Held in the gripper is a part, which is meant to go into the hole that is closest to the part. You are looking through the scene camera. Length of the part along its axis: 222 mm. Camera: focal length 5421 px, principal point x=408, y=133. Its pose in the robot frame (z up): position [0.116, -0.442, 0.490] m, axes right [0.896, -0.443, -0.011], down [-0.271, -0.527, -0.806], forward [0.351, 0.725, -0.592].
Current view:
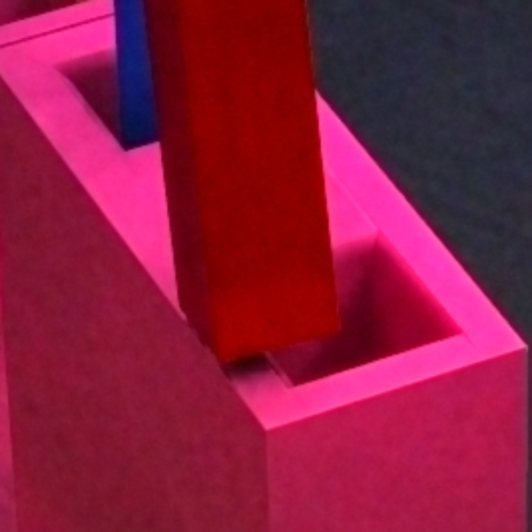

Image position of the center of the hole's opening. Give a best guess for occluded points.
x=334, y=306
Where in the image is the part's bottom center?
x=259, y=320
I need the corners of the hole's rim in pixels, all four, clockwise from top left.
x=211, y=281, x=376, y=230, x=458, y=331, x=289, y=385
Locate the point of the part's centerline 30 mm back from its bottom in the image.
x=234, y=93
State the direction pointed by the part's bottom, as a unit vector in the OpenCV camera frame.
[0.08, 0.88, 0.47]
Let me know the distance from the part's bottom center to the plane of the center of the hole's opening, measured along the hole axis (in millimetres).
3.1 mm
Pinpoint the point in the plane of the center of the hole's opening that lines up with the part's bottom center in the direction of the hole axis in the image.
x=260, y=341
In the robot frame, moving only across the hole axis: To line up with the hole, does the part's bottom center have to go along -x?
No
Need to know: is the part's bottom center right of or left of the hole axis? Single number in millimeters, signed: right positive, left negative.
-8.8
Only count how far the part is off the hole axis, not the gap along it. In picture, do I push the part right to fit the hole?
Yes
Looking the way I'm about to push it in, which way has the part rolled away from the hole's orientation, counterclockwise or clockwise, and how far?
Clockwise, 5°.
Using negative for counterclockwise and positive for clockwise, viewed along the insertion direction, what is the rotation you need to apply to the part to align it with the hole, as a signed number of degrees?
-5°
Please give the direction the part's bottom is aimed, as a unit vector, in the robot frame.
[0.00, -0.16, -0.99]
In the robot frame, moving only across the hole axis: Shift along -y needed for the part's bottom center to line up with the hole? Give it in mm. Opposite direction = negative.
-1.9
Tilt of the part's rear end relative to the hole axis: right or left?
Left
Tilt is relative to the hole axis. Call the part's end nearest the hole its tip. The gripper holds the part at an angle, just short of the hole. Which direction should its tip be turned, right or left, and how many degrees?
Left, 4 degrees
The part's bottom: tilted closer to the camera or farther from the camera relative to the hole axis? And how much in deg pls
Closer, 9°
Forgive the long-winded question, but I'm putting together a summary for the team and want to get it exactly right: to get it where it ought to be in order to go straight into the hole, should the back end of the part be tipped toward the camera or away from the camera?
Toward
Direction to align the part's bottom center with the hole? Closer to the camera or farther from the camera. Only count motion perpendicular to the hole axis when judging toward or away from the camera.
Farther
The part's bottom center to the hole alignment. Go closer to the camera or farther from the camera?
Farther
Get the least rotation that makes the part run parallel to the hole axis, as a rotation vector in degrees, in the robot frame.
[9, 0, 0]
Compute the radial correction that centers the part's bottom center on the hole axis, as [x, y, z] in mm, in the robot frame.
[10.6, 1.9, 0.0]
